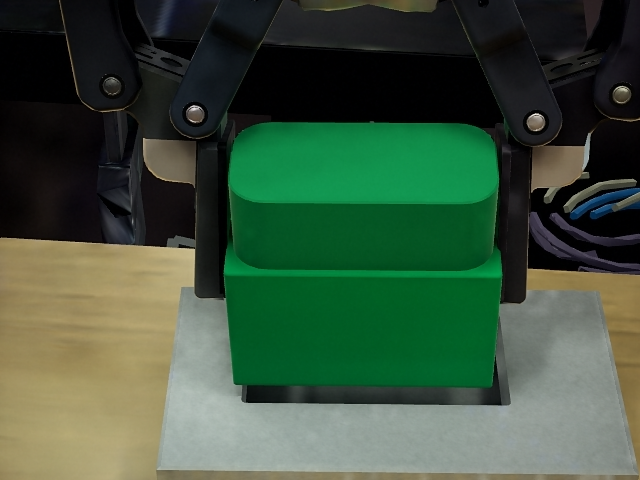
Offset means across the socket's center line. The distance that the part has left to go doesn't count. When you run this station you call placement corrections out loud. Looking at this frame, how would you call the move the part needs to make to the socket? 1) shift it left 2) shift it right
2
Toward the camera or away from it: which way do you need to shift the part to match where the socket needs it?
Away
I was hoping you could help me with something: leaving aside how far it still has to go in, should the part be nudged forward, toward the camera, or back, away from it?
back
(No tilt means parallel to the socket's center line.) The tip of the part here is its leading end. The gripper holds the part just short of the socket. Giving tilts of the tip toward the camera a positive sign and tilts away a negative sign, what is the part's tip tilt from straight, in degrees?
-5°
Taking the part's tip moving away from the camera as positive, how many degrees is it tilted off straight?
5°
